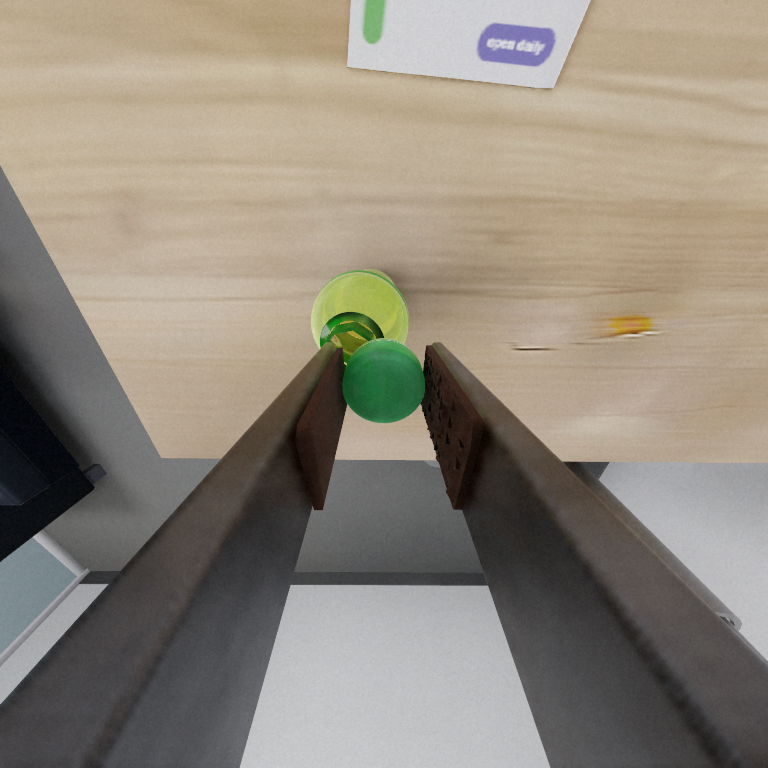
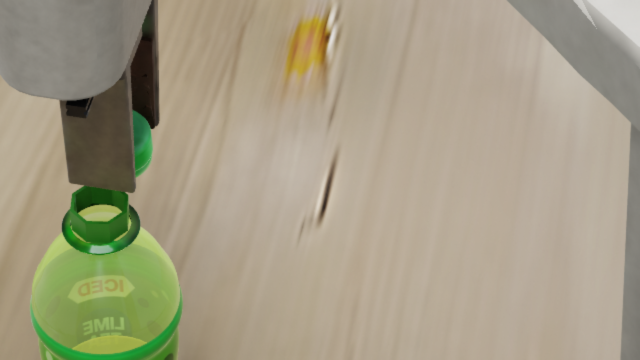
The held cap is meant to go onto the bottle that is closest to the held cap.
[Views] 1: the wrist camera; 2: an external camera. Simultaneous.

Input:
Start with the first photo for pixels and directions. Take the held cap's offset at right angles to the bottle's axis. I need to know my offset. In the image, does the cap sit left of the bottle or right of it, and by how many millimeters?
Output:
Right of it, 16 mm
